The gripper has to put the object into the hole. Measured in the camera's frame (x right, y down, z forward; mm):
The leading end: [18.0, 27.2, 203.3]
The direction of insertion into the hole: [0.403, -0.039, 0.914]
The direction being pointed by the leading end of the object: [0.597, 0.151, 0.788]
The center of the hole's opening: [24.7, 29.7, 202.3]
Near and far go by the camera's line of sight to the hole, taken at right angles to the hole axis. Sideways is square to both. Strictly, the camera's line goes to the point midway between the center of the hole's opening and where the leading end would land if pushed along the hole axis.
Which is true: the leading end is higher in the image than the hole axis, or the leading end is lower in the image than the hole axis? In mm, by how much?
higher, 5 mm
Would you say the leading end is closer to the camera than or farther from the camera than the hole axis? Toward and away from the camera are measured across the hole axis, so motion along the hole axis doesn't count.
farther
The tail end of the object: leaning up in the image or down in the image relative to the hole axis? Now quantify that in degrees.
up, 16°
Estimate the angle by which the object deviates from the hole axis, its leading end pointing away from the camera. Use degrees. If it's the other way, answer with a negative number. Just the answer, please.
-6
